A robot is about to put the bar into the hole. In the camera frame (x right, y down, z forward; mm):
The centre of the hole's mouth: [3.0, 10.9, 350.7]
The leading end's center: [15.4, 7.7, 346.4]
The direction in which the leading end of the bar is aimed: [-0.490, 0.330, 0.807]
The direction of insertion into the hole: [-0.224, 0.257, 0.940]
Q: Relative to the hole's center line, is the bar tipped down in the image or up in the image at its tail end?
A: Up

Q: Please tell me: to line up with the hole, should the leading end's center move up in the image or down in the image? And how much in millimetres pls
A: Down, 1.9 mm

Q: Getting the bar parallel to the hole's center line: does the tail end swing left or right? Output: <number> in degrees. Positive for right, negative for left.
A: -16

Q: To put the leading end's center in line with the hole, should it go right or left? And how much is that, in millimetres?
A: Left, 11.0 mm
